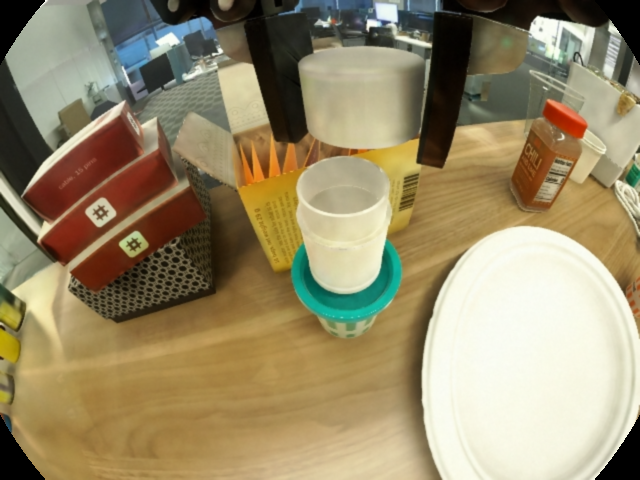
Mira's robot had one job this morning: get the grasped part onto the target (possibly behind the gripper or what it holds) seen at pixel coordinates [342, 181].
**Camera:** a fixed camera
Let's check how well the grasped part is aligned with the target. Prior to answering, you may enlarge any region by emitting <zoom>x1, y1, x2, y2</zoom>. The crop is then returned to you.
<zoom>230, 0, 470, 240</zoom>
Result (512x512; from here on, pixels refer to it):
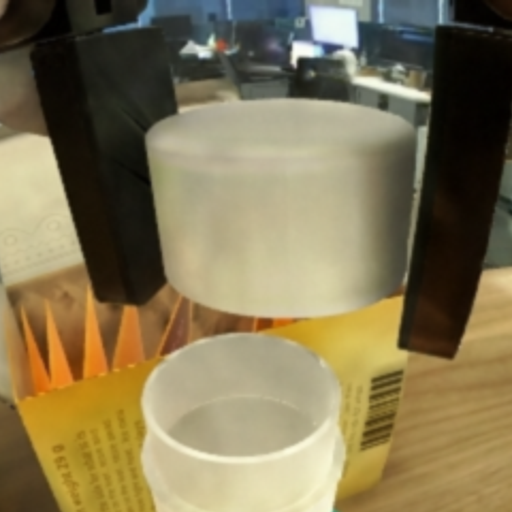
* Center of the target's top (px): [240, 387]
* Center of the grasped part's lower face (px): [285, 257]
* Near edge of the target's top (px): [237, 461]
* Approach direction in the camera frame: [0.10, 0.61, 0.79]
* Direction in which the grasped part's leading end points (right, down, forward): [0.12, 0.61, 0.78]
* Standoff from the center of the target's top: 18.0 mm
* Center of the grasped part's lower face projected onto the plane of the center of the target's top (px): [285, 361]
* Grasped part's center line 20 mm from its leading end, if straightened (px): [281, 114]

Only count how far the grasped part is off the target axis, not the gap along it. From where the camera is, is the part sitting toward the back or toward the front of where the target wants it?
back

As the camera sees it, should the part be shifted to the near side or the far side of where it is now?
the near side
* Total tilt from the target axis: 1°
